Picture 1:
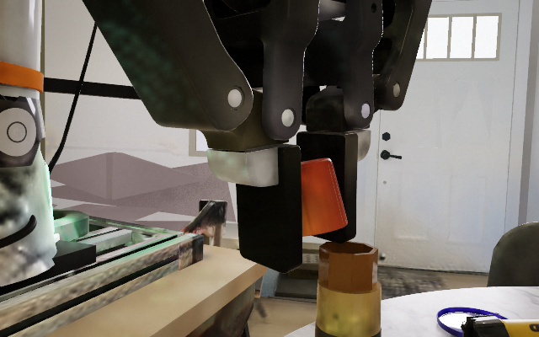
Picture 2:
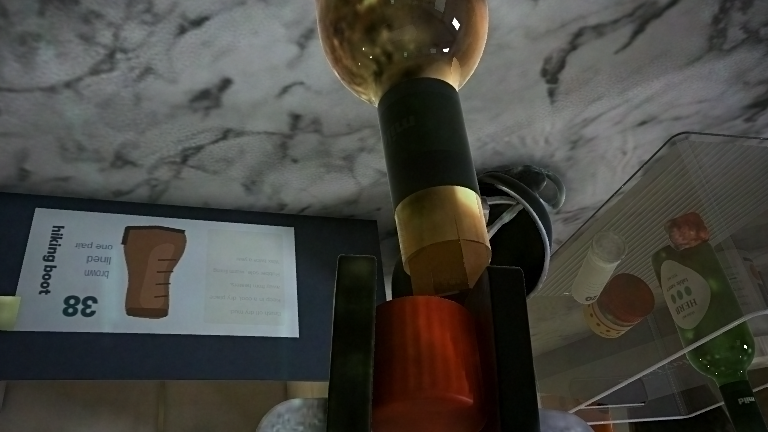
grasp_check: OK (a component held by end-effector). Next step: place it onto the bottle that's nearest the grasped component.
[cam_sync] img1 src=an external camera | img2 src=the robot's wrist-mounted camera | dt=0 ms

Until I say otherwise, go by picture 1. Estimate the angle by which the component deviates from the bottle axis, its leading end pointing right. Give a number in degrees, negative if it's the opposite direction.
+11.2
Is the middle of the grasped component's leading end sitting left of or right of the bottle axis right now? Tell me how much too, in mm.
left, 12 mm
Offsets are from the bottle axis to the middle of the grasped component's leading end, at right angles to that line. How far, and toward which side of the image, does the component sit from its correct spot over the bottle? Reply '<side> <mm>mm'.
left 12mm
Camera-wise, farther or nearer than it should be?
Nearer
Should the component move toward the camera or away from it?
away
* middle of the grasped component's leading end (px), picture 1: (311, 228)
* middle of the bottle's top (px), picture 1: (348, 247)
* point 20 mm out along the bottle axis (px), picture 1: (350, 186)
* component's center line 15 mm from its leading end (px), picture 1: (303, 182)
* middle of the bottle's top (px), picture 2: (456, 306)
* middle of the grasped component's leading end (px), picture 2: (417, 326)
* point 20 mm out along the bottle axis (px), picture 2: (474, 397)
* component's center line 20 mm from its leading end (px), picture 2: (424, 421)
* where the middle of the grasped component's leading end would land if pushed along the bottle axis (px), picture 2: (413, 296)
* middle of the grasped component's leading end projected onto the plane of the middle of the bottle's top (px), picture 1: (310, 248)
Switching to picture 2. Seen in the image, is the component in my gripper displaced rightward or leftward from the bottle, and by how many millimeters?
Leftward, 9 mm
